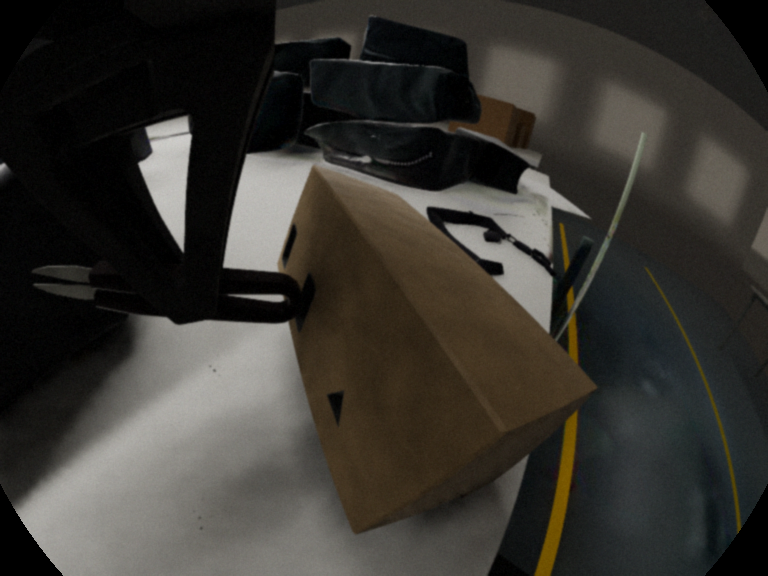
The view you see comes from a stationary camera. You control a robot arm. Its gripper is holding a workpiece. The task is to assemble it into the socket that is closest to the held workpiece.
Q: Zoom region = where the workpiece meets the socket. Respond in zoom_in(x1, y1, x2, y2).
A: zoom_in(190, 240, 340, 390)
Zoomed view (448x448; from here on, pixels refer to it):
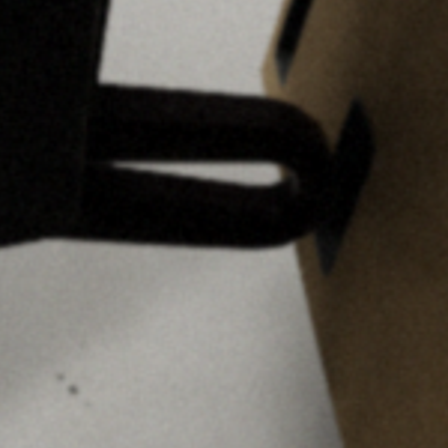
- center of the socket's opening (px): (340, 187)
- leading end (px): (333, 179)
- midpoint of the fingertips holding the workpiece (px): (25, 204)
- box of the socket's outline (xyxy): [311, 94, 375, 279]
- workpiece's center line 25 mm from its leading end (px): (111, 164)
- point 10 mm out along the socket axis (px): (257, 175)
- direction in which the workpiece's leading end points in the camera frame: [0.90, 0.07, 0.43]
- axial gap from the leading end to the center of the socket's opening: 1.9 mm
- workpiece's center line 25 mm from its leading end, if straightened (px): (112, 147)
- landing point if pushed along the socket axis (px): (349, 181)

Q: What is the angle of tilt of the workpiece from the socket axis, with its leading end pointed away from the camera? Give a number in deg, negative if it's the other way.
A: -8

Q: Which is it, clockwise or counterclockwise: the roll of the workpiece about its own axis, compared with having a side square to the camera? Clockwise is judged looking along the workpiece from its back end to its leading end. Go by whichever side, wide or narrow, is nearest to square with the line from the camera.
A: clockwise

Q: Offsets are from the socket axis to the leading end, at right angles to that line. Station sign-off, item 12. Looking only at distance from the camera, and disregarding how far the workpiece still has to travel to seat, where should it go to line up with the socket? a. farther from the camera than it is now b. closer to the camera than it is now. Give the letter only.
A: a

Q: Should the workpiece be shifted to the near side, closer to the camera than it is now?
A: No

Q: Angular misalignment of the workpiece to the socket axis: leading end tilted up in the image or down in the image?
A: up

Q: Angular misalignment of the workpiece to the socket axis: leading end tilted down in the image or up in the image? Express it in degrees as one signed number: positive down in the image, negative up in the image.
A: -4
